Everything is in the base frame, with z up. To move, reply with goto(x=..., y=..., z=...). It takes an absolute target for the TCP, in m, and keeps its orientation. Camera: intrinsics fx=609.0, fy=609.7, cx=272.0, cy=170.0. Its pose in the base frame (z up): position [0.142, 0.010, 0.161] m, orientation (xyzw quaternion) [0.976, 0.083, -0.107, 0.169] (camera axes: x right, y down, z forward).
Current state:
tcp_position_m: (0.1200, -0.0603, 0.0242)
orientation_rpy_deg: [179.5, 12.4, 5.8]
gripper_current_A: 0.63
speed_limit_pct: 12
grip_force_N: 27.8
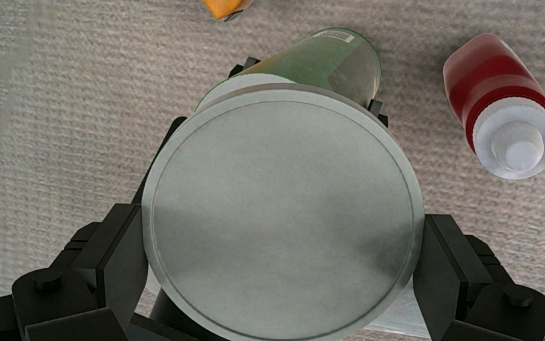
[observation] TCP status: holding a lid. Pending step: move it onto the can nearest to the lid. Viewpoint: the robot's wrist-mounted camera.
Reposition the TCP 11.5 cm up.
goto(x=0.1200, y=-0.0603, z=0.1392)
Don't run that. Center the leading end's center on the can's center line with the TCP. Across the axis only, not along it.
goto(x=0.0924, y=-0.0764, z=0.0242)
